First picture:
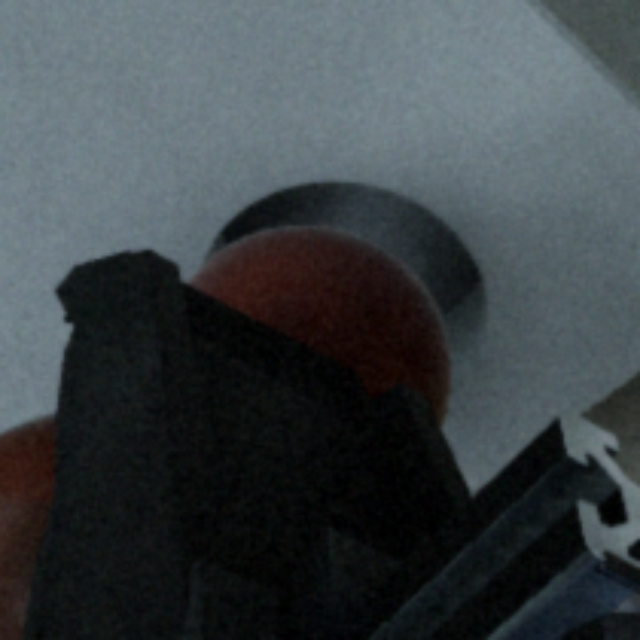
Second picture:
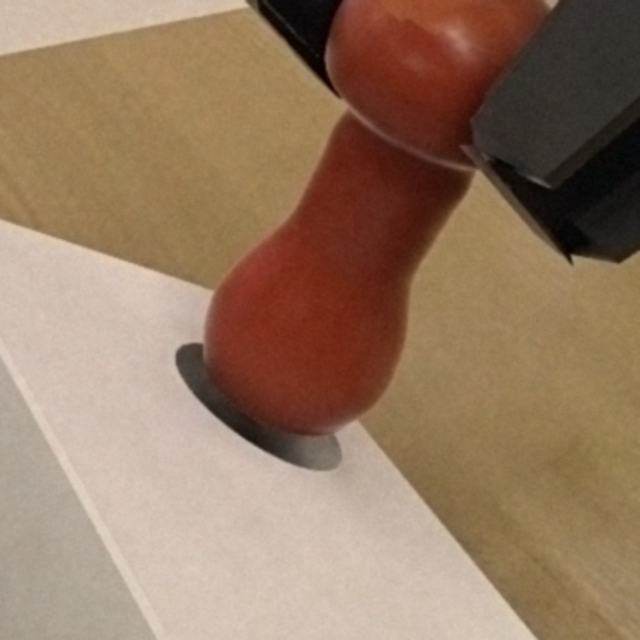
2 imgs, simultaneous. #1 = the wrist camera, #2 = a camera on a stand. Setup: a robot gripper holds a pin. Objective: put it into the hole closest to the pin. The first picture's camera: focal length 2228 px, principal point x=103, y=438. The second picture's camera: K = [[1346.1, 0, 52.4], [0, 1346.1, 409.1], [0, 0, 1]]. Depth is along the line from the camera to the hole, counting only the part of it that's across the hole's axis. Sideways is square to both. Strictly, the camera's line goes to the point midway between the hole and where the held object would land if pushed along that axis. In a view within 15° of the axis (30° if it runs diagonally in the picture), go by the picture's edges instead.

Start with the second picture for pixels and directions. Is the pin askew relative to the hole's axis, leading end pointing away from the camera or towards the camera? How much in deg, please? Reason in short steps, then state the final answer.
If it were straight, the pin would be seen about 71° from end-on
It's seen about 57° from end-on
Its tail end leans 71 - 57 = 14° towards the camera, so its leading end points away from the camera
Answer: away, 14°

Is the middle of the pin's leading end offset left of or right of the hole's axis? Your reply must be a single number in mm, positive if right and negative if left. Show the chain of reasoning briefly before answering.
Leading end at x=277, y=381, hole at x=259, y=404
Gap along the axis ≈ 4.3 mm
Pushed straight in, it lands at x=260, y=405
Its miss has a component of 1.2 px right
Scale that way ≈ 7.47 px/mm
Offset = 1.2 / 7.47 = 0.2 mm
Answer: +0.2

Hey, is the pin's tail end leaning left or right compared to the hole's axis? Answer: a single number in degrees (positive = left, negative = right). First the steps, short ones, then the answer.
Leading end at x=277, y=381
50 mm back along its center line: x=461, y=48
If it were straight, that would be at x=516, y=54
The difference has a component of 46.5 px left
At about 8.83 px/mm, that's 46.5 / 8.83 = 5.3 mm
Its tail end leans asin(5.3 / 50) = 6° that way, so its leading end points right
Answer: +6

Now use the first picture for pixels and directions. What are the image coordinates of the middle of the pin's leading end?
x=333, y=337

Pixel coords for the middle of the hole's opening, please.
x=339, y=311

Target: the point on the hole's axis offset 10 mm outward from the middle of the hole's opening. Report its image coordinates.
x=328, y=370

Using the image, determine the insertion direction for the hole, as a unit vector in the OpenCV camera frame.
[0.19, -0.56, 0.81]

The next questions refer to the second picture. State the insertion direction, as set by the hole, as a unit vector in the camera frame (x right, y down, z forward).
[-0.49, 0.76, 0.42]

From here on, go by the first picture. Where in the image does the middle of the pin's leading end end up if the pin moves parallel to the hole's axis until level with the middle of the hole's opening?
x=338, y=313
